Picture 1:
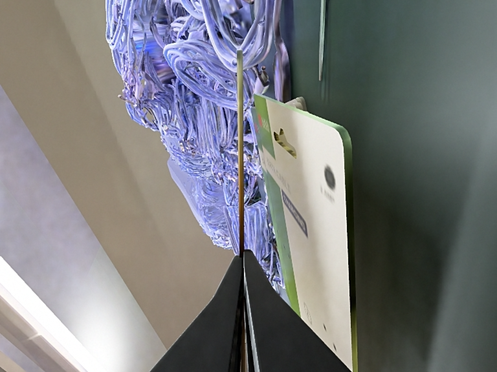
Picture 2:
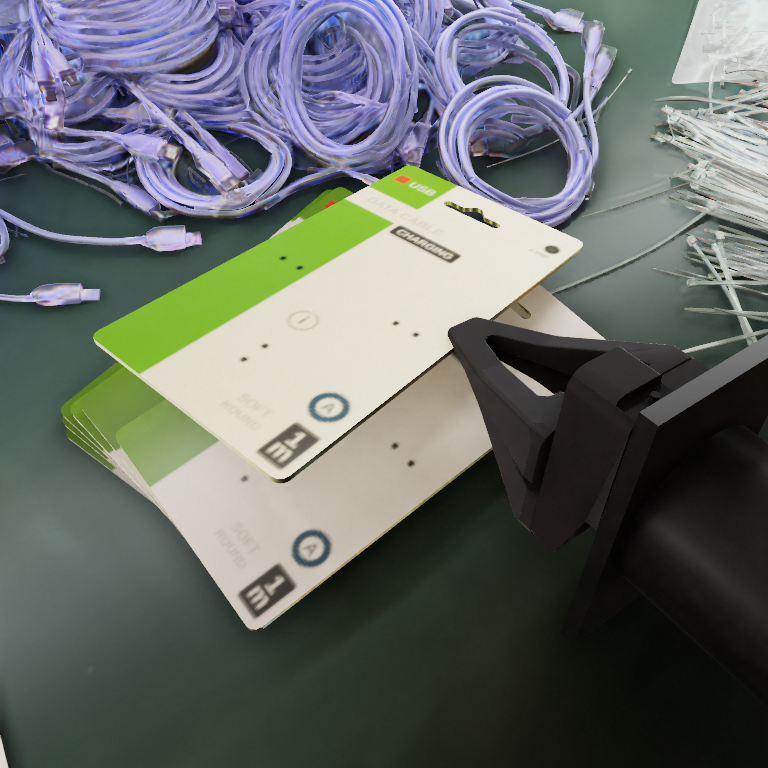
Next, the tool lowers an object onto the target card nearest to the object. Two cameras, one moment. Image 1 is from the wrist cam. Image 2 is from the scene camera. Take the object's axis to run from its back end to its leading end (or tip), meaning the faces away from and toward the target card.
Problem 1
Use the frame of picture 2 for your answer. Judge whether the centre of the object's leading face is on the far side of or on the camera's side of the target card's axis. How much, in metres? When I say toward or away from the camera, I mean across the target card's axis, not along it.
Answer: far side, 0.031 m
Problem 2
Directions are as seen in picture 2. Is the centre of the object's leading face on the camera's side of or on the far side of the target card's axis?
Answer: far side
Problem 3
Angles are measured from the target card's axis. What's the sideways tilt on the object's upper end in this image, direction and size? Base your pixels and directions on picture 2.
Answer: Right, 4°
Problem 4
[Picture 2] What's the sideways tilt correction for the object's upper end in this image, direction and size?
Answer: Left, 4°
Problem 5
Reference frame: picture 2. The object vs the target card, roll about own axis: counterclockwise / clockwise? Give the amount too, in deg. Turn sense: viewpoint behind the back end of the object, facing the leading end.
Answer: counterclockwise, 10°
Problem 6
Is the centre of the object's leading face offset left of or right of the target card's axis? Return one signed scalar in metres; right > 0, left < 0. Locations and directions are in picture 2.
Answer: -0.001
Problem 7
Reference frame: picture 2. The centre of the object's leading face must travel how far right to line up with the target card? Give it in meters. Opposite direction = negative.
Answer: 0.001
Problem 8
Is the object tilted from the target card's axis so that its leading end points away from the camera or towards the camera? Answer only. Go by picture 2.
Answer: towards
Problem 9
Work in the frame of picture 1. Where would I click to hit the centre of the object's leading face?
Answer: (242, 234)
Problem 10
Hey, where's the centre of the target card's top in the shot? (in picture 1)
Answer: (302, 273)
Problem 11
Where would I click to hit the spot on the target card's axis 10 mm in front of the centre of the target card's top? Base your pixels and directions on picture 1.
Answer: (284, 278)
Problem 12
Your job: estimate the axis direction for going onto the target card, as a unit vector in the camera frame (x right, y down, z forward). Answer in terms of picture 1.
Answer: [0.96, -0.25, 0.09]
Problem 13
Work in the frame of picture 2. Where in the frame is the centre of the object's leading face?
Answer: (361, 288)
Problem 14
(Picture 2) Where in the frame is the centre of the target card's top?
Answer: (371, 388)
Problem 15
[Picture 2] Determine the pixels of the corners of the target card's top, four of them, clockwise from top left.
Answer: (107, 433), (455, 214), (621, 346), (252, 635)
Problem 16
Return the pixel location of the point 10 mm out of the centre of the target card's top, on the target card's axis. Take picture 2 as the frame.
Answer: (370, 374)
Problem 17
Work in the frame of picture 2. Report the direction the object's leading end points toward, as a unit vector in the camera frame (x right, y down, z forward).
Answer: [-0.04, 0.73, 0.68]
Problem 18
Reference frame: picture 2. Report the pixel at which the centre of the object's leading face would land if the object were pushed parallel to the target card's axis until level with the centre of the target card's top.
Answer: (364, 327)
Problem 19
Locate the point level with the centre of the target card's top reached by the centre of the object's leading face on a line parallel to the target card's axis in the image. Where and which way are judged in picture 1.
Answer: (283, 222)
